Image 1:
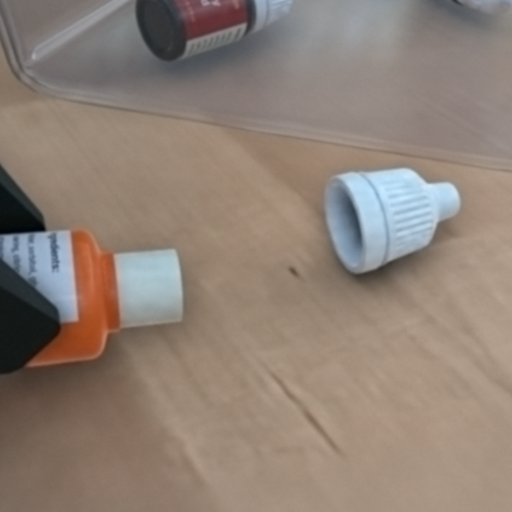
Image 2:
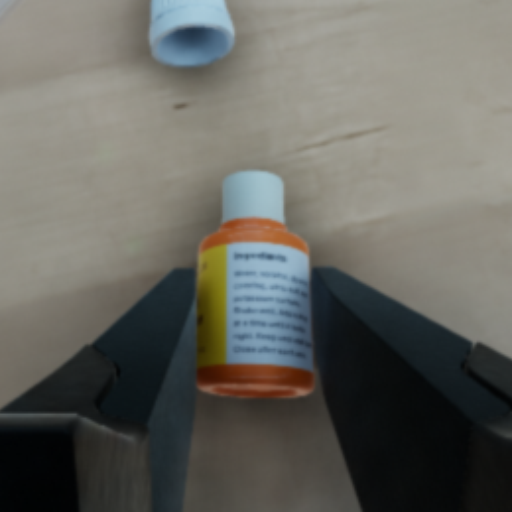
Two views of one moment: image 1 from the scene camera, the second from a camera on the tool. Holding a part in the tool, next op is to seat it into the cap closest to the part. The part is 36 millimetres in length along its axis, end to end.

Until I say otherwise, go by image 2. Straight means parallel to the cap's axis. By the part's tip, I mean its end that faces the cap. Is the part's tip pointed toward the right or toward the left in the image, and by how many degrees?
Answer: Toward the right, 7.3°

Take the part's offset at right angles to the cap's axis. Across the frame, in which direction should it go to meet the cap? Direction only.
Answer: left

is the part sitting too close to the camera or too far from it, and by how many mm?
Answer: too close to the camera, 1.9 mm

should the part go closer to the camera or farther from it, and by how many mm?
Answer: farther from the camera, 1.9 mm

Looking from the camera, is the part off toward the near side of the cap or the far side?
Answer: Near side

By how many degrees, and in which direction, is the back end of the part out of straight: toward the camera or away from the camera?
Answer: 6.0°, toward the camera

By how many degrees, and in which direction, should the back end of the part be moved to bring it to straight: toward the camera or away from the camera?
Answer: 6.0°, away from the camera
